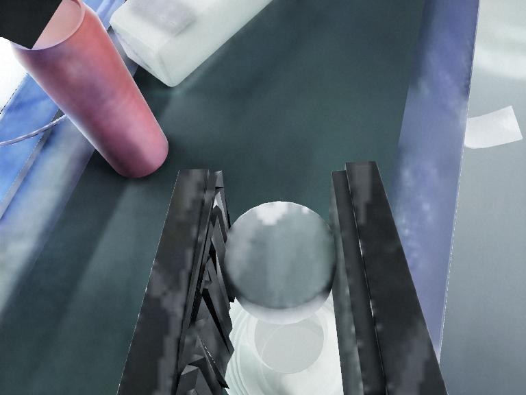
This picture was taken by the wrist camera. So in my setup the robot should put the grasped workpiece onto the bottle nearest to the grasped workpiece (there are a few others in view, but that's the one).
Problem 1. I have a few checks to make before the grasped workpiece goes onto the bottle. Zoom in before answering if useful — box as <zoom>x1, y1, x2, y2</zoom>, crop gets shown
<zoom>130, 115, 410, 395</zoom>
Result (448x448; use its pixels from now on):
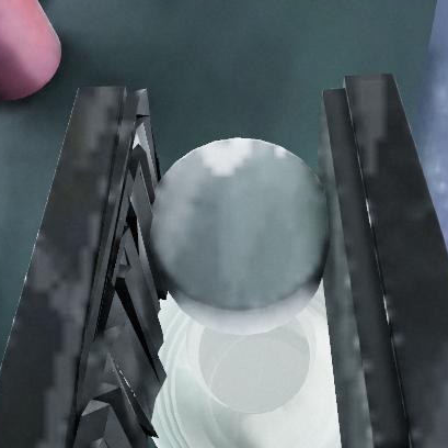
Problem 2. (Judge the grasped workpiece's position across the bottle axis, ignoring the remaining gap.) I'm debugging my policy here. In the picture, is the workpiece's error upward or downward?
Upward
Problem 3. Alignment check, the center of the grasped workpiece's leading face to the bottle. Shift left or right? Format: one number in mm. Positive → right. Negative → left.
1
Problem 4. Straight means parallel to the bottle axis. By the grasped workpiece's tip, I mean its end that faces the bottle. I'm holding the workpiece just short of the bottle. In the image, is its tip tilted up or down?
Down
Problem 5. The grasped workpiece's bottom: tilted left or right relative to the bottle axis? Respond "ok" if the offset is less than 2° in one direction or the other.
ok
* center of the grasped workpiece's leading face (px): (242, 252)
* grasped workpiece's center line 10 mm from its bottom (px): (239, 227)
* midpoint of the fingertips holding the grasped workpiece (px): (237, 154)
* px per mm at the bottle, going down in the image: 6.2
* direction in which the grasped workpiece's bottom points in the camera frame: [0.08, 0.51, 0.86]
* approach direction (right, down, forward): [0.09, 0.41, 0.91]
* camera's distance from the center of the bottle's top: 11.3 cm
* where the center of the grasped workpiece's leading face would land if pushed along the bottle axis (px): (246, 275)
